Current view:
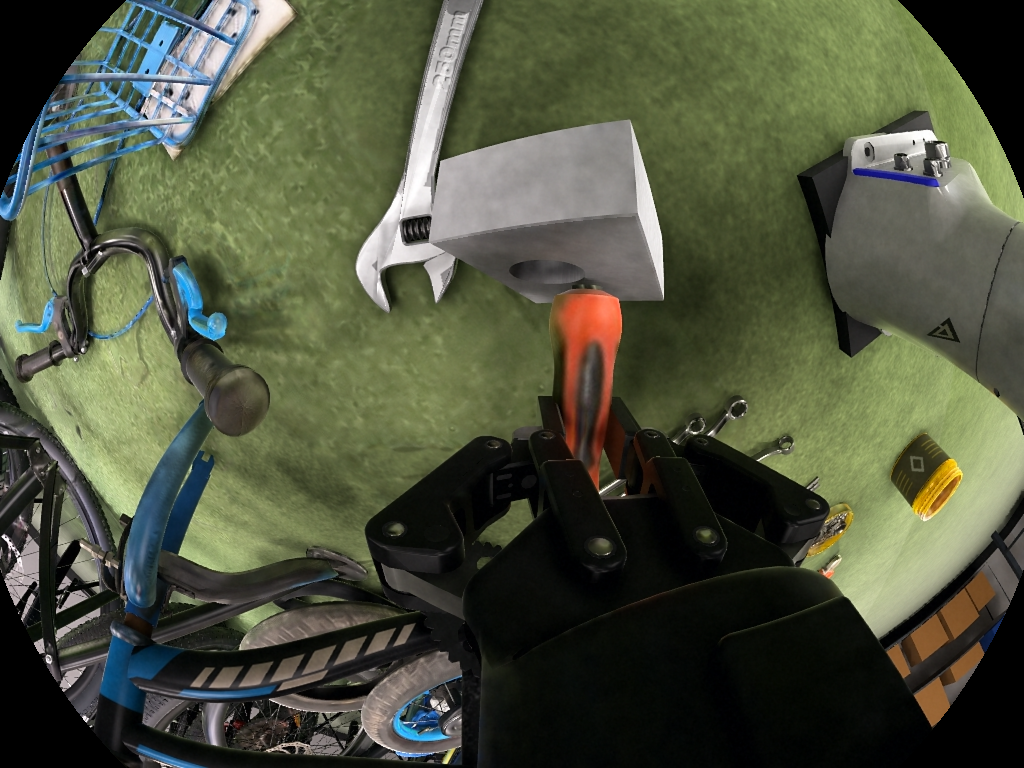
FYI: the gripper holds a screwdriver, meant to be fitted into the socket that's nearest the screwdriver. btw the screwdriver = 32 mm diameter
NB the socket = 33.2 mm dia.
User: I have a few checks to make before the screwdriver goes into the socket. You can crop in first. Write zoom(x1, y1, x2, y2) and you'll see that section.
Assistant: zoom(380, 200, 690, 510)
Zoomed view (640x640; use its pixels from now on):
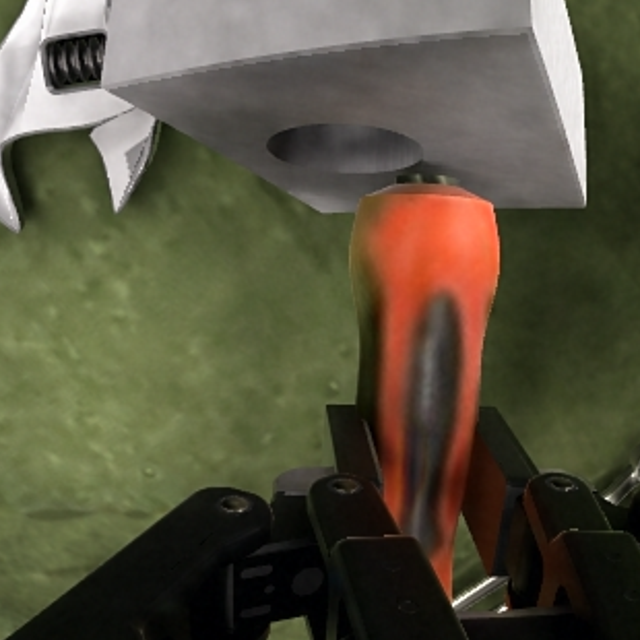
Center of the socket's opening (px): (345, 150)
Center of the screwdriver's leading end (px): (426, 179)
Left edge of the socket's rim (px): (266, 148)
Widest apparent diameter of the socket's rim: 158 px
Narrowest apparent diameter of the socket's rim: 49 px
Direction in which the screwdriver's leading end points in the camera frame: [0.03, -0.99, -0.13]
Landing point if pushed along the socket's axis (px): (426, 159)
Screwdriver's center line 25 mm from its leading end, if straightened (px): (422, 294)
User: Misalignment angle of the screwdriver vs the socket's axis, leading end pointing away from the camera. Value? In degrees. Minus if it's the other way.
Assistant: -8
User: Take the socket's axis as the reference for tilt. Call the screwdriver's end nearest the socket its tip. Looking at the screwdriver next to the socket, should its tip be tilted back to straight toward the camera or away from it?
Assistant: Its tip should be tilted back away from the camera.
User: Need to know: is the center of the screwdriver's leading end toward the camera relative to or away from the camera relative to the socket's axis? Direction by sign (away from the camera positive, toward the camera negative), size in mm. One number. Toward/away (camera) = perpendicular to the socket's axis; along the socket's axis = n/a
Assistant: 3.6
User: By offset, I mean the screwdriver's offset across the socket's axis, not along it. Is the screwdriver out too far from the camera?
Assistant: Yes
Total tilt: 8 degrees
